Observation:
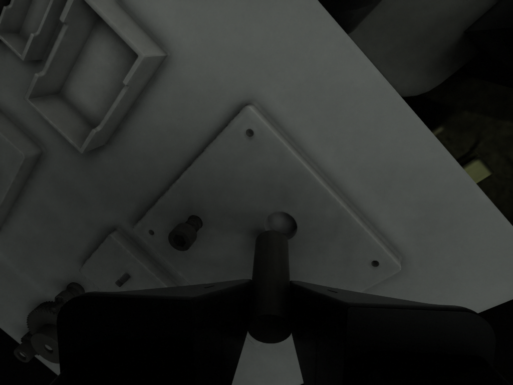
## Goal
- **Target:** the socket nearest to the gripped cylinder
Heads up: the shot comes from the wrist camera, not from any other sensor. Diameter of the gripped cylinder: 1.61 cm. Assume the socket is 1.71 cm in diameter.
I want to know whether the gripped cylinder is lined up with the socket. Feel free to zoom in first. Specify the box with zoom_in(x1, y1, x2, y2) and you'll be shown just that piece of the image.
zoom_in(170, 210, 330, 370)
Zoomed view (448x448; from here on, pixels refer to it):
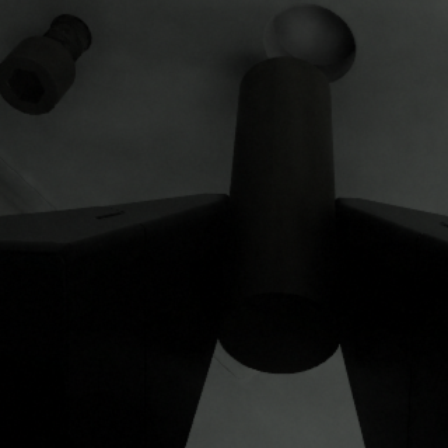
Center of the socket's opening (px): (309,45)
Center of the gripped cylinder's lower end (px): (284,91)
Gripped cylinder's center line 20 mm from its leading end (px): (282,173)
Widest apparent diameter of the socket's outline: 92 px
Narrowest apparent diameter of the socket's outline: 78 px
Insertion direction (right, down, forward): [0.26, -0.41, 0.87]
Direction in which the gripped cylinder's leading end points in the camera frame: [0.06, -0.51, 0.86]
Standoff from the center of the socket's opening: 12.1 mm
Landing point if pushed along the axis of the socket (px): (299,56)
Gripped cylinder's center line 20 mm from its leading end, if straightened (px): (256,161)
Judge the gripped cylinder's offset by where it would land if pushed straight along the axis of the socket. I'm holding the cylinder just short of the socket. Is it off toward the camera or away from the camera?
It's off away from the camera.
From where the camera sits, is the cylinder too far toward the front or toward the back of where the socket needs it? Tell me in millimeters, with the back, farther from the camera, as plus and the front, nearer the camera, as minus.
+3.0 mm
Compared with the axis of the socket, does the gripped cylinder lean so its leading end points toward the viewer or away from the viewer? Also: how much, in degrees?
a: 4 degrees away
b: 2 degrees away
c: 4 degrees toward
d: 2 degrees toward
d
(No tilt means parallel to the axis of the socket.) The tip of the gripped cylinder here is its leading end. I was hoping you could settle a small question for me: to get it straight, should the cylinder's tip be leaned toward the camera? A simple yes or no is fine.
No
